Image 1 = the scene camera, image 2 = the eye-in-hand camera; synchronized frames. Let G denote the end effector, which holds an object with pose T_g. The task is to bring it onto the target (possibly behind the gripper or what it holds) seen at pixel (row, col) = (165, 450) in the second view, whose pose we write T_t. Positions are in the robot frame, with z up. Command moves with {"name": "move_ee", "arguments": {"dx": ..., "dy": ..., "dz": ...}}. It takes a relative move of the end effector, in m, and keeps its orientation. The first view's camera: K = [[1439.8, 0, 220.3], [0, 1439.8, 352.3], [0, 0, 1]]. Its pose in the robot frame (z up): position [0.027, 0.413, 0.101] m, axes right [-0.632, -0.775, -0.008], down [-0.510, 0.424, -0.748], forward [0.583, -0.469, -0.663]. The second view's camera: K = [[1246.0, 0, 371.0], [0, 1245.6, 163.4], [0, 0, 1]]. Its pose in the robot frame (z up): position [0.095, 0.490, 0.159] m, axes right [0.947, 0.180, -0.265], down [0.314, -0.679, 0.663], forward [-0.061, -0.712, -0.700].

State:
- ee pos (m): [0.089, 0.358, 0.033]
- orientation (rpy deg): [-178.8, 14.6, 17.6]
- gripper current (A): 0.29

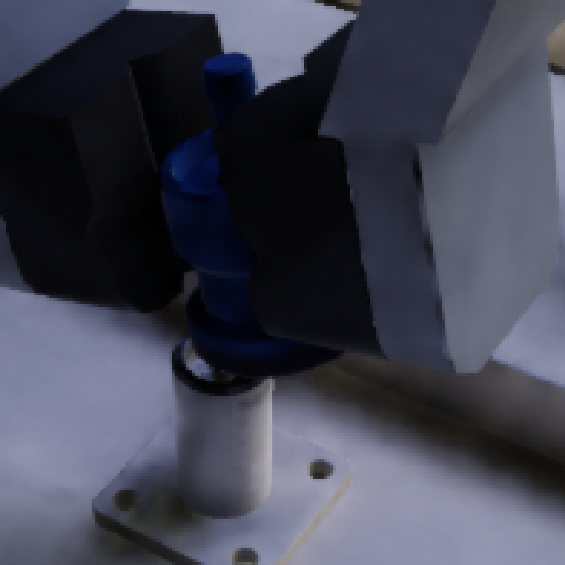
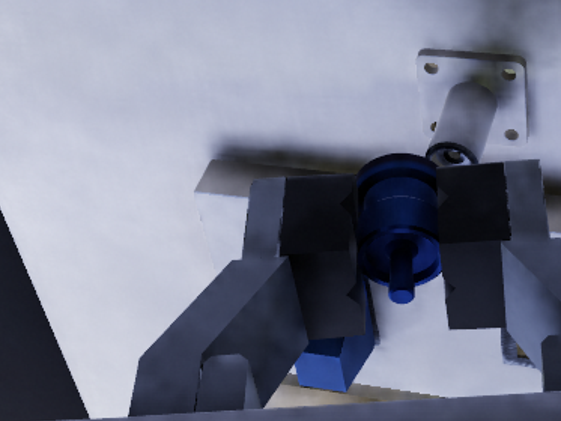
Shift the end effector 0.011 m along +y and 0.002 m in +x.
{"name": "move_ee", "arguments": {"dx": 0.002, "dy": 0.011, "dz": 0.000}}
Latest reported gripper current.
0.29 A
